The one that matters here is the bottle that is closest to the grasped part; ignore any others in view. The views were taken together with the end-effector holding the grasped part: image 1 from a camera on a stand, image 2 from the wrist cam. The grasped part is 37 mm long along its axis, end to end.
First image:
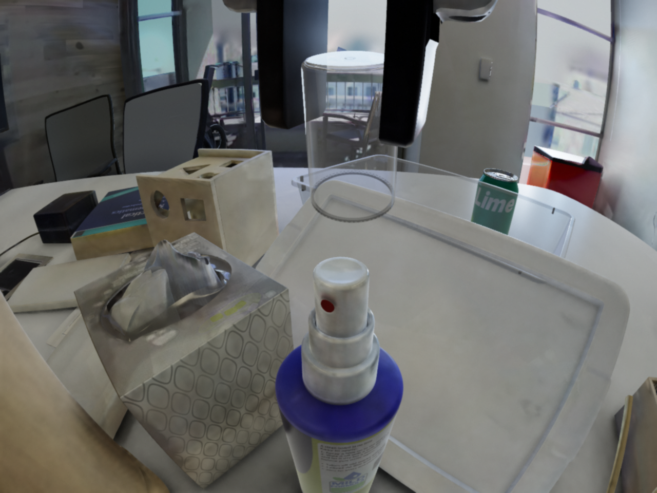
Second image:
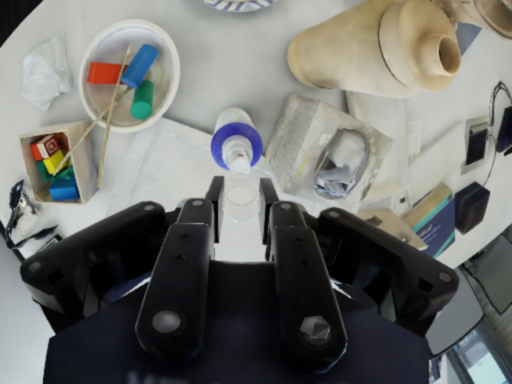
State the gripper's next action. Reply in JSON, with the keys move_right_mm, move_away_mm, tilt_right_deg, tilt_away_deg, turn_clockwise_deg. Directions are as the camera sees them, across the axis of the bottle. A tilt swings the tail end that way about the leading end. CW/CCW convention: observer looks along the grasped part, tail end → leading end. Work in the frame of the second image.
{"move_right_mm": 1.3, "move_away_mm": -7.7, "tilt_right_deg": 1, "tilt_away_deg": 15, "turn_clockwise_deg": 0}
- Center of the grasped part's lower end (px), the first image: (352, 195)
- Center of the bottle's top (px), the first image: (341, 270)
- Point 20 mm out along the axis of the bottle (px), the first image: (342, 204)
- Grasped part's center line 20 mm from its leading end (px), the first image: (351, 127)
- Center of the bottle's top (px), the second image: (240, 168)
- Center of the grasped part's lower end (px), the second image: (240, 189)
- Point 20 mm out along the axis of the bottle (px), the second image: (241, 179)
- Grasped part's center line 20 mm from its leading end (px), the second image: (241, 196)
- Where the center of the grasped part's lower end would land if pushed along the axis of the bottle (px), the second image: (239, 177)
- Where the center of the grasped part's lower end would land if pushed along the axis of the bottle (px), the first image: (350, 256)
